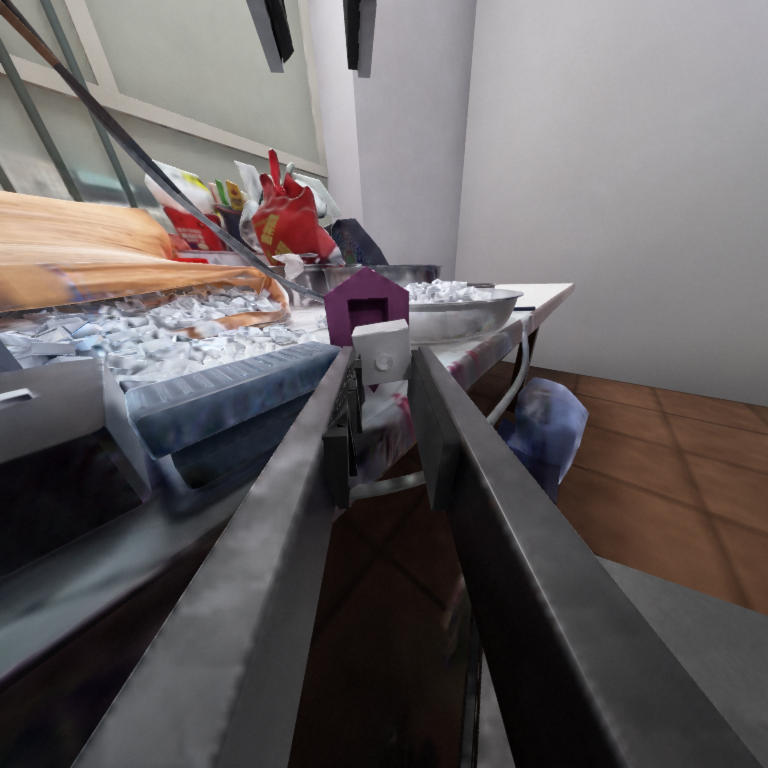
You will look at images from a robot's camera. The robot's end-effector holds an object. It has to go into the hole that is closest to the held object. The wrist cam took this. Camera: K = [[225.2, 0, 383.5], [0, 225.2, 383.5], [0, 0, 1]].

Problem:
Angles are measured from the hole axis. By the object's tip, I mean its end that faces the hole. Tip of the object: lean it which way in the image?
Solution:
Left
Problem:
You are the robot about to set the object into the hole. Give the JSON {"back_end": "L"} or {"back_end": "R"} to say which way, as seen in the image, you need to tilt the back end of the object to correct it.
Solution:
{"back_end": "R"}
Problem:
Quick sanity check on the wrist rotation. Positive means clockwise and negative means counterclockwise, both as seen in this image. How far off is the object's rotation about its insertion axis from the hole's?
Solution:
-7°
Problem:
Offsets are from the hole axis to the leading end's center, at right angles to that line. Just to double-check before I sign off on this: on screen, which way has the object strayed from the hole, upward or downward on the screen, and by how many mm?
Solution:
Downward, 4.2 mm
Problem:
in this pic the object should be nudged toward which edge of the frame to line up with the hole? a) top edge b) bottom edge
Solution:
a
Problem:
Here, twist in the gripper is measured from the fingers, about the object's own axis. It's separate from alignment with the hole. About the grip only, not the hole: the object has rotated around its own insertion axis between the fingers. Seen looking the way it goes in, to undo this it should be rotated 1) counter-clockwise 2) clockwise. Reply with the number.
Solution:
2
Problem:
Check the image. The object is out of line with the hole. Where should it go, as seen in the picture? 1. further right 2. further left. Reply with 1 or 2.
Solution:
2
